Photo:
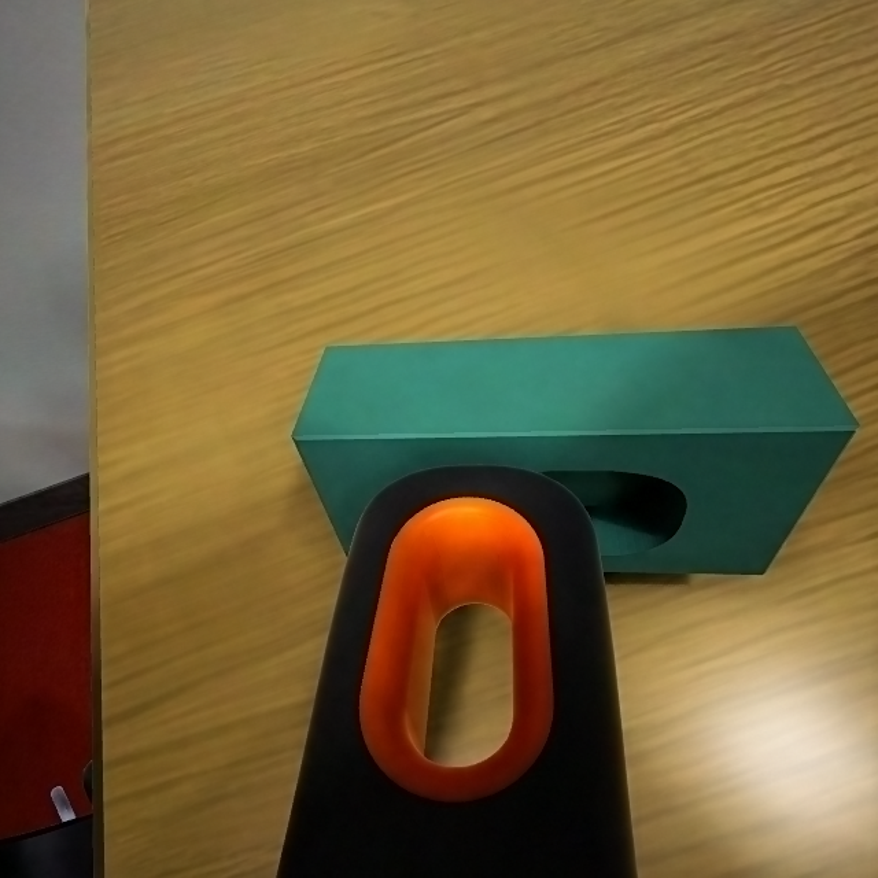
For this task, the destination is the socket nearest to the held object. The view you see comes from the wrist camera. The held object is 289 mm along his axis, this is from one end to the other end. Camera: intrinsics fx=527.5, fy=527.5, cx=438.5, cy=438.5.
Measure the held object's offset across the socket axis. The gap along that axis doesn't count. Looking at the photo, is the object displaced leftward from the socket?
Yes
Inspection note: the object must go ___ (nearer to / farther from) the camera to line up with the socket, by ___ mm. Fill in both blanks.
Farther from, 10.5 mm
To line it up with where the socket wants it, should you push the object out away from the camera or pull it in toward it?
Push out
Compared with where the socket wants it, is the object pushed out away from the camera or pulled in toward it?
Pulled in
